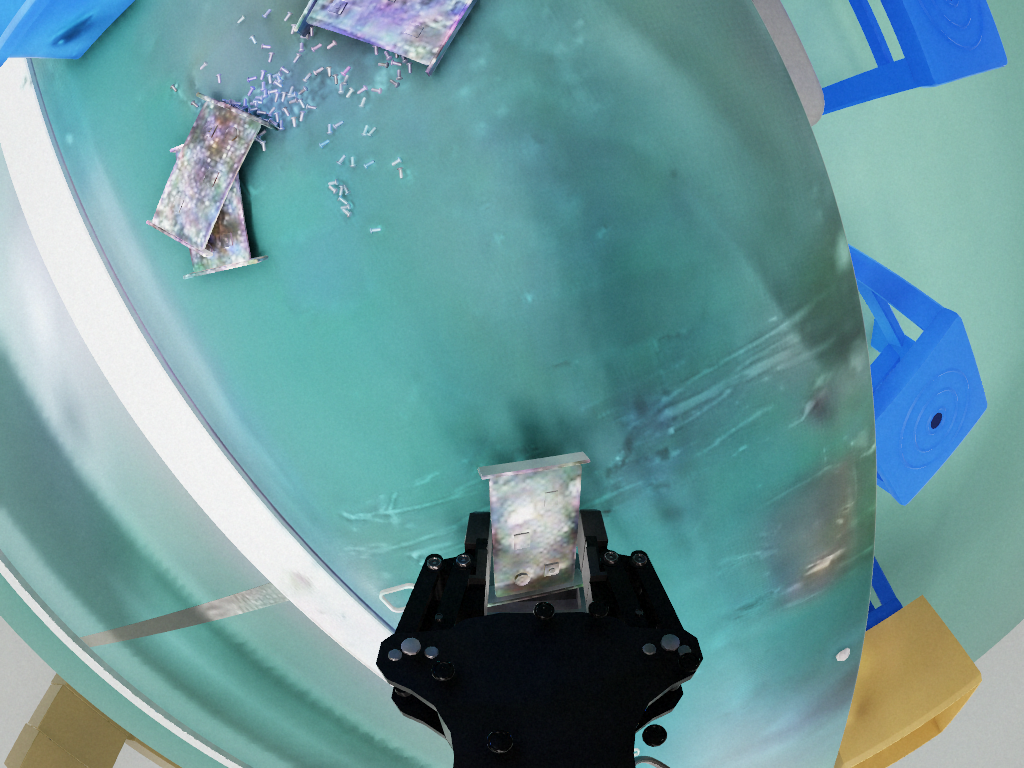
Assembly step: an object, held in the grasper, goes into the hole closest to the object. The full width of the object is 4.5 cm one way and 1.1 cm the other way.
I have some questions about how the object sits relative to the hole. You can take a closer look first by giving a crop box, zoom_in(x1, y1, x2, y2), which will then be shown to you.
zoom_in(400, 420, 650, 670)
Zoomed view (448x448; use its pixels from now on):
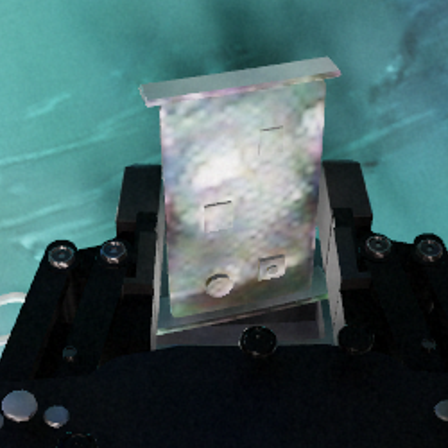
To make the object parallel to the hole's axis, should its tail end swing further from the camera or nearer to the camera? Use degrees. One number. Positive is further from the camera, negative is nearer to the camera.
-4
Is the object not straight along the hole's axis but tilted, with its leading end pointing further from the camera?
no
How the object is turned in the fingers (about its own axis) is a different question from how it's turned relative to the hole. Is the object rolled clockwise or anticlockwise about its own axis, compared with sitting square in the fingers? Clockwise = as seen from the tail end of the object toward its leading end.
anticlockwise
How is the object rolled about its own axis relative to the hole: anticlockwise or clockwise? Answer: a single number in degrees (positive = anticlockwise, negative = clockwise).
15
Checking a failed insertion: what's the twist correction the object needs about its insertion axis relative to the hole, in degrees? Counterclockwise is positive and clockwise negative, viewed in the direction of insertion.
-15°
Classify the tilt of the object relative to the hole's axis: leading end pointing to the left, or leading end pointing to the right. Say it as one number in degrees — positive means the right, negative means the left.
-1
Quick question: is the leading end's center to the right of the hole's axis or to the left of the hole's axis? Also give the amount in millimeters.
right, 3.7 mm
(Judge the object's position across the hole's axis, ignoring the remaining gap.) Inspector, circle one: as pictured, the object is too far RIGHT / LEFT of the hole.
Right
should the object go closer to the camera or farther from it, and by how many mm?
farther from the camera, 2.2 mm
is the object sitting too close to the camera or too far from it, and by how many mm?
too close to the camera, 2.2 mm
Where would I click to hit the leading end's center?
(239, 303)
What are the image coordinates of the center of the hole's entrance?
(225, 321)
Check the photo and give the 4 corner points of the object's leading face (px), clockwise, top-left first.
(142, 305), (319, 269), (336, 297), (152, 337)
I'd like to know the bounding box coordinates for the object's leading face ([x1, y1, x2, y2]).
[142, 269, 336, 337]
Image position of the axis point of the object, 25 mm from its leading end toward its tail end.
(240, 225)
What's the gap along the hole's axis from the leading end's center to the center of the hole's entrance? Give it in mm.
9.4 mm
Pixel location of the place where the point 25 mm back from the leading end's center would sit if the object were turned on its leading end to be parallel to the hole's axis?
(238, 230)
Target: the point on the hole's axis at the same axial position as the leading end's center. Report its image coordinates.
(224, 296)
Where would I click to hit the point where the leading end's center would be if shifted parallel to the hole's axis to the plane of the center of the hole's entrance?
(240, 327)
